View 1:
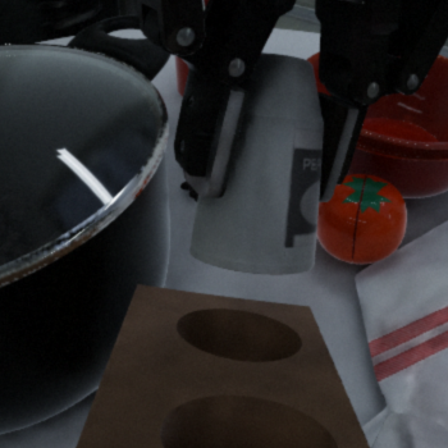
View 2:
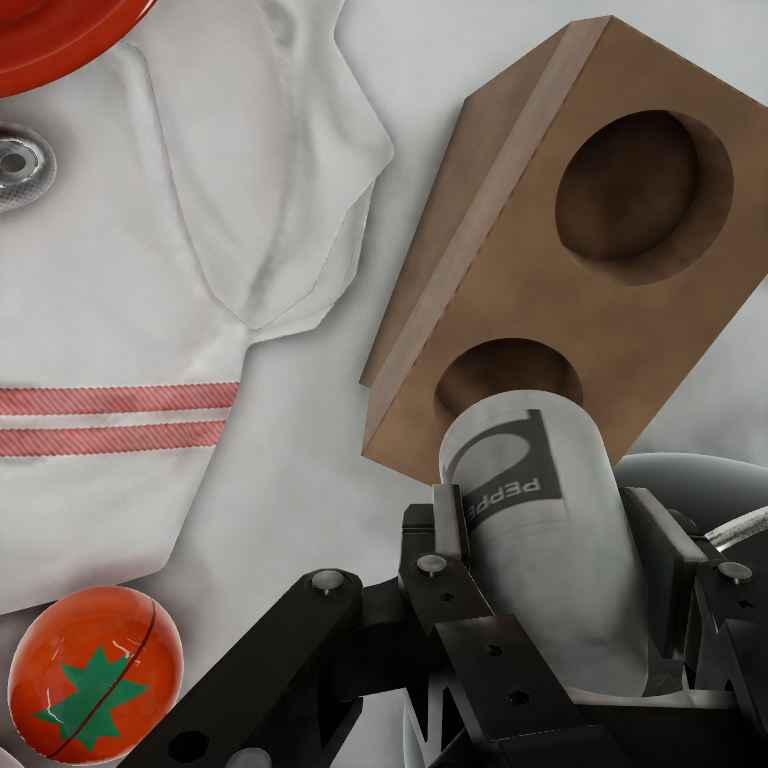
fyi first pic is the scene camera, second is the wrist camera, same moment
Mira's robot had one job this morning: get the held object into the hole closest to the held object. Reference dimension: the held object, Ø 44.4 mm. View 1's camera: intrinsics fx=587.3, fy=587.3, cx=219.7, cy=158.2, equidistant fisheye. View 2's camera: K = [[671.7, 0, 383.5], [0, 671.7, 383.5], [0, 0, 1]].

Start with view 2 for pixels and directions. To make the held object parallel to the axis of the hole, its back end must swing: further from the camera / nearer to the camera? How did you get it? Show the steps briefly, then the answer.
If it were straight, the held object would be seen about 34° from end-on
It's seen about 38° from end-on
Its back end leans 38 - 34 = 4° further from the camera, so its leading end points nearer to the camera
=> Nearer
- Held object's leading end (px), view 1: (251, 257)
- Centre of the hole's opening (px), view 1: (239, 333)
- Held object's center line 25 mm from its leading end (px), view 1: (259, 188)
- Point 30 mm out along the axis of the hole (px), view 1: (252, 256)
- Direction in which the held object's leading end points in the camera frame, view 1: [-0.10, 0.99, 0.07]
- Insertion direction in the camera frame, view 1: [-0.14, 0.98, 0.12]
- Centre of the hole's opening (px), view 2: (507, 406)
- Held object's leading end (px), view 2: (519, 458)
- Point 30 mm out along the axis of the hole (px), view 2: (520, 459)
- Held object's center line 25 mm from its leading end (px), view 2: (534, 520)
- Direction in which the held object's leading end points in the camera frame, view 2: [0.04, -0.51, 0.86]
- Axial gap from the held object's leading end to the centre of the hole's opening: 29.4 mm
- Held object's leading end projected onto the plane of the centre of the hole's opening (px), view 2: (507, 406)
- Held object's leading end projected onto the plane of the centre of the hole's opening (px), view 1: (239, 332)
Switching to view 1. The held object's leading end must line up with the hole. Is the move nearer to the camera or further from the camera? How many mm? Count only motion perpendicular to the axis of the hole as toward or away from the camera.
0.1 mm nearer
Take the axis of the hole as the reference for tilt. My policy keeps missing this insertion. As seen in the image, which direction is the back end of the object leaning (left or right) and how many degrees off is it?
Left, 2 degrees
